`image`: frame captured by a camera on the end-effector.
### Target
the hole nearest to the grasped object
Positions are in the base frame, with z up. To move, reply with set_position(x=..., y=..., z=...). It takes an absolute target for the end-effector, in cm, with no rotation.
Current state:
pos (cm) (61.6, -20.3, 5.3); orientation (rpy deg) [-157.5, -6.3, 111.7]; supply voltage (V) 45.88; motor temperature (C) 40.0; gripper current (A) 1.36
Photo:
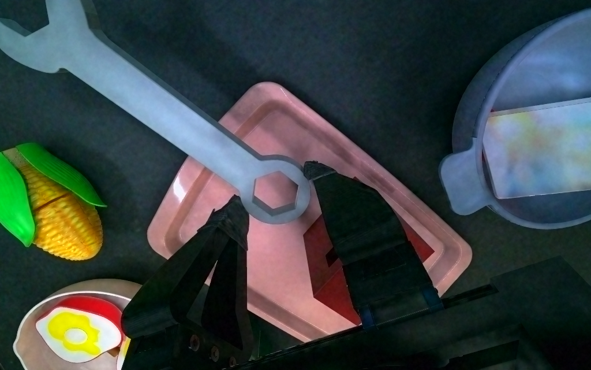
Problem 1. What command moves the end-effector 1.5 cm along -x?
set_position(x=60.1, y=-20.3, z=5.3)
